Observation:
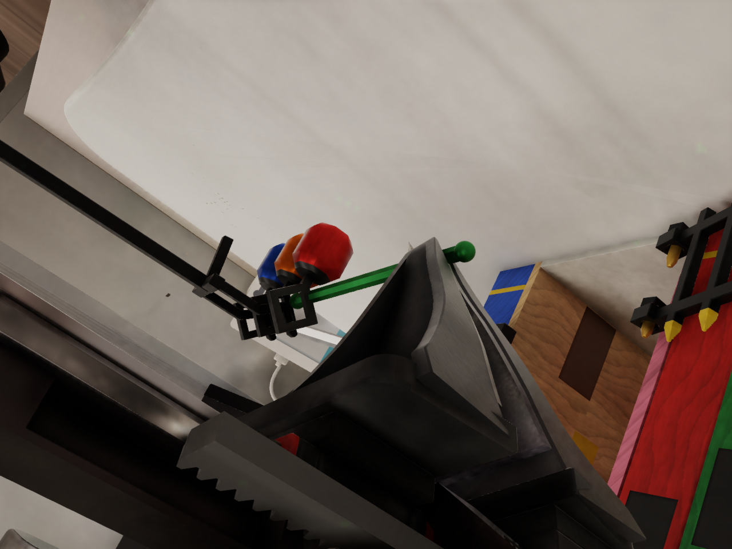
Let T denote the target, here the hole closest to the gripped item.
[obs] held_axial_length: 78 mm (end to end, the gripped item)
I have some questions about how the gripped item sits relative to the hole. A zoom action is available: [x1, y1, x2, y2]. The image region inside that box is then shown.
[240, 250, 360, 370]
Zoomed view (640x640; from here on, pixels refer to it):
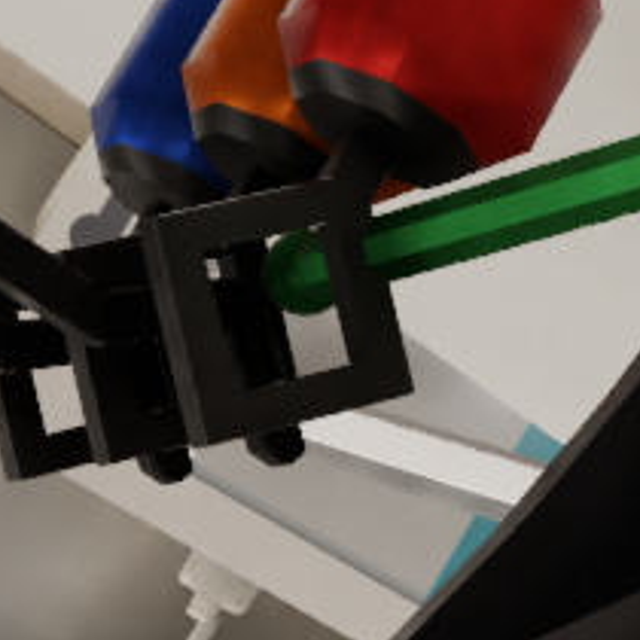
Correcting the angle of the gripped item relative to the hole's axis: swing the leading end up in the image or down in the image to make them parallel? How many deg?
0°
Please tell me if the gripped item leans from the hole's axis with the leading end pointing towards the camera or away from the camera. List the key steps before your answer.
If it were straight, the gripped item would be seen about 22° from end-on
It's seen about 36° from end-on
Its back end leans 36 - 22 = 14° away from the camera, so its leading end points towards the camera
So: towards
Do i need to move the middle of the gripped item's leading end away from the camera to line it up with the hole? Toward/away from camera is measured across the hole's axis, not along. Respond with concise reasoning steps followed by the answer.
Leading end at (281, 279), hole at (185, 333)
Gap along the axis ≈ 5.5 mm
Pushed straight in, it lands at (249, 288)
Its miss has a component of 73.3 px away from the camera
Scale that way ≈ 14.86 px/mm
Offset = 73.3 / 14.86 = 4.9 mm
So: no
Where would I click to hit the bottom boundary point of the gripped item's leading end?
(291, 317)
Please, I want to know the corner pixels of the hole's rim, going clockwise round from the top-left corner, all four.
(108, 280), (232, 253), (262, 384), (138, 413)
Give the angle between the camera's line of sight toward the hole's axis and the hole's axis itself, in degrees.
21°
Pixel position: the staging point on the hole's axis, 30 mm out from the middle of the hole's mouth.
(372, 282)
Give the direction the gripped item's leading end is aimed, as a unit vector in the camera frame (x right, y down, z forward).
[-0.65, 0.20, 0.74]
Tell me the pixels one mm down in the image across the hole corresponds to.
15.9
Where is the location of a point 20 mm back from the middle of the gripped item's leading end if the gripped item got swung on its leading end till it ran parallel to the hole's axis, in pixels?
(409, 242)
